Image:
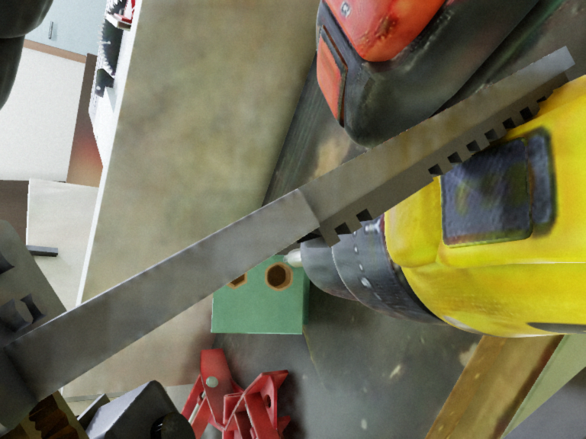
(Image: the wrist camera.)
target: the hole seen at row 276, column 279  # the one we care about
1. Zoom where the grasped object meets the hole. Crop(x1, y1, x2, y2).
crop(250, 210, 350, 310)
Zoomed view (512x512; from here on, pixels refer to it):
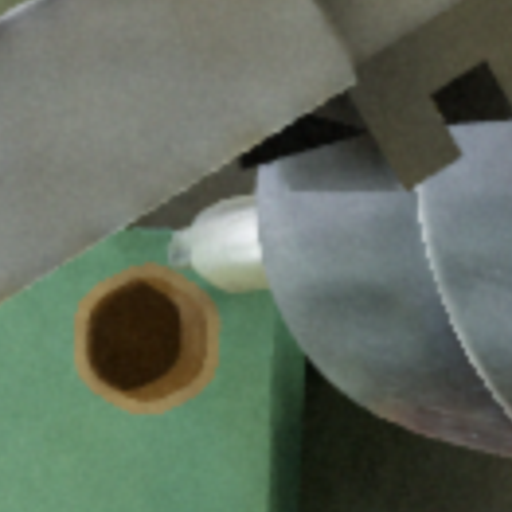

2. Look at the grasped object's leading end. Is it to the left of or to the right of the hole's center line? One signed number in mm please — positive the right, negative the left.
3

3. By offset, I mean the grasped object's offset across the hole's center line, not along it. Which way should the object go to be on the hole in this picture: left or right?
left

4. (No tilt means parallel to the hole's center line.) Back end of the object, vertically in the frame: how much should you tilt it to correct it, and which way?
2°, down

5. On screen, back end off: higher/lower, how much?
Higher, 2°

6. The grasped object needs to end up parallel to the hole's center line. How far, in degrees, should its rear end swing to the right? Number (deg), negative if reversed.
-13

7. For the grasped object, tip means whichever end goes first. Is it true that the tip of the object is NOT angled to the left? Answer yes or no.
no

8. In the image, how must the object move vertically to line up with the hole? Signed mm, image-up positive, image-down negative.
-10 mm

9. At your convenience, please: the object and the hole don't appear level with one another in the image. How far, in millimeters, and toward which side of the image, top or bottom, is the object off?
Toward the top, 10 mm

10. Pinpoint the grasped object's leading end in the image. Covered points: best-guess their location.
(172, 253)

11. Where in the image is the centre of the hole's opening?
(147, 339)

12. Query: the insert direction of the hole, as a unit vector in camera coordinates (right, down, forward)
[-0.12, 0.11, 0.99]

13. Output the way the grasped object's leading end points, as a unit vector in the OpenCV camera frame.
[-0.35, 0.14, 0.93]

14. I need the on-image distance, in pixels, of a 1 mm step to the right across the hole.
8.8

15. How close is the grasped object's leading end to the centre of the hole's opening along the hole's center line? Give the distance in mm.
Unclear from nearly end-on: about 0 to 8 mm. A look from the side would settle it.

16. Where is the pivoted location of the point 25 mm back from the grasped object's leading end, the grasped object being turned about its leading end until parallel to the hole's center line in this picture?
(197, 250)

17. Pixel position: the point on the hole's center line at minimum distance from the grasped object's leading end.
(149, 339)

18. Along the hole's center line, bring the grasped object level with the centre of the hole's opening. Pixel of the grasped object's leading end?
(170, 254)
